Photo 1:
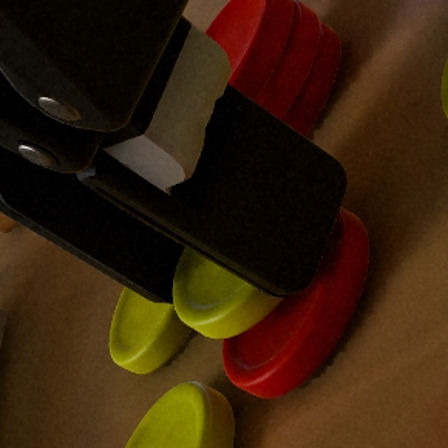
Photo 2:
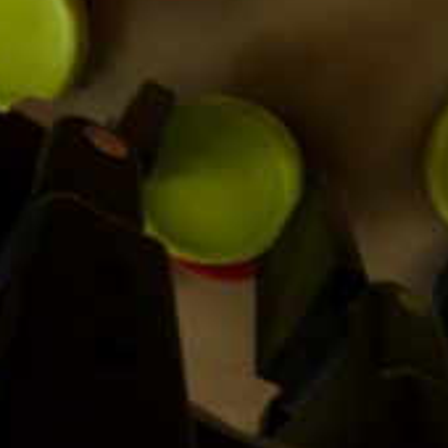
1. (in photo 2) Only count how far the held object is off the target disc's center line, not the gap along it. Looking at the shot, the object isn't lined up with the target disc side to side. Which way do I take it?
Right
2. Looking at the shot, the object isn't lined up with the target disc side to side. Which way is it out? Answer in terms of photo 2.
Left
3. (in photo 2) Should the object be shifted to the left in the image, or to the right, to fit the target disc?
It should be shifted to the right.
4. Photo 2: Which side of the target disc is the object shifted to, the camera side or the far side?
The camera side, 7 mm.
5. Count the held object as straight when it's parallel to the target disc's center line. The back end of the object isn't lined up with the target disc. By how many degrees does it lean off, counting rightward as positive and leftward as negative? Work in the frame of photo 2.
+6°
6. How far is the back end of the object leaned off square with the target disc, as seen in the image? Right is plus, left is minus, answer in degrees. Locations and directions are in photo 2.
6°
